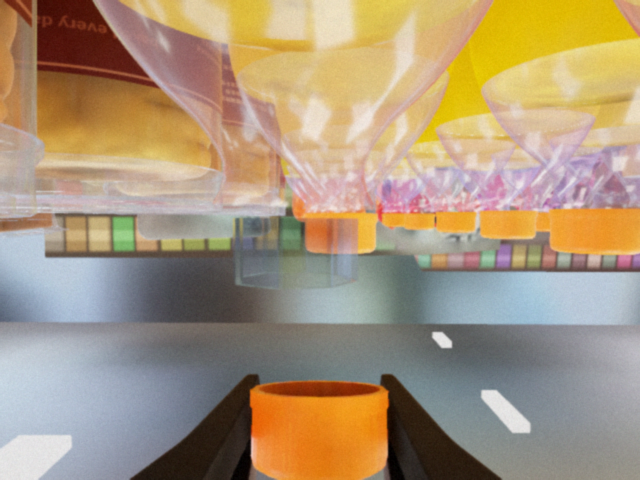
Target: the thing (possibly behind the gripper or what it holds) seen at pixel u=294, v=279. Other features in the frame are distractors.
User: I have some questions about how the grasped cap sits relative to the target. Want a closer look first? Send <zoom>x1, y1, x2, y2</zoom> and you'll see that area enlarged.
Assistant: <zoom>120, 180, 420, 480</zoom>
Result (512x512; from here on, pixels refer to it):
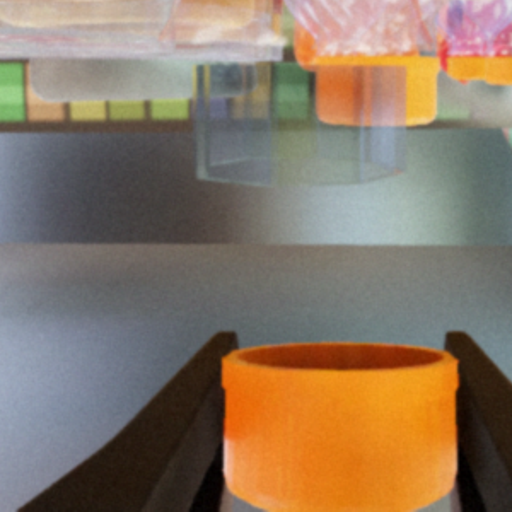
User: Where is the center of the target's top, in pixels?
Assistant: (297, 169)
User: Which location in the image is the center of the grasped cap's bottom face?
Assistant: (340, 355)
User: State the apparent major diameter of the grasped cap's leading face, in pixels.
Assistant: 237
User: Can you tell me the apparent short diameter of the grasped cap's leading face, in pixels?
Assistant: 30
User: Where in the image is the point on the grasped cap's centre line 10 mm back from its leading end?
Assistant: (340, 434)
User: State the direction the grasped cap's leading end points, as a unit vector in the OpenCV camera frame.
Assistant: [0.00, -0.98, 0.20]
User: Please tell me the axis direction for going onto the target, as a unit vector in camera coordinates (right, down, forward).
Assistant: [0.01, -1.00, -0.05]
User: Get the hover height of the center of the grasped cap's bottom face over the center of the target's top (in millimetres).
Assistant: 26
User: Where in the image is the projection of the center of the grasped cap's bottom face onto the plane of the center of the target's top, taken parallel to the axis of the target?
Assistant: (341, 160)
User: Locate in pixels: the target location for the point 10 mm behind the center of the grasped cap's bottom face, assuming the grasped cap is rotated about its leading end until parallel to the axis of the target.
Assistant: (340, 427)
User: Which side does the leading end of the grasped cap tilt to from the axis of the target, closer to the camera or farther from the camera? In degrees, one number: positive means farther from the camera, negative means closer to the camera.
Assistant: +15
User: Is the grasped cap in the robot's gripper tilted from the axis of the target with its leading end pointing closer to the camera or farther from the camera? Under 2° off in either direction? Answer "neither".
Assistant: Farther
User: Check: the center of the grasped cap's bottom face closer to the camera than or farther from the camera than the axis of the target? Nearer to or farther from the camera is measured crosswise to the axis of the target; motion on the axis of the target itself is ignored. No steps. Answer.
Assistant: Farther
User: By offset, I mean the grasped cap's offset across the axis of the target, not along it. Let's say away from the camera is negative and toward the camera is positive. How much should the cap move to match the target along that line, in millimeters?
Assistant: +8 mm
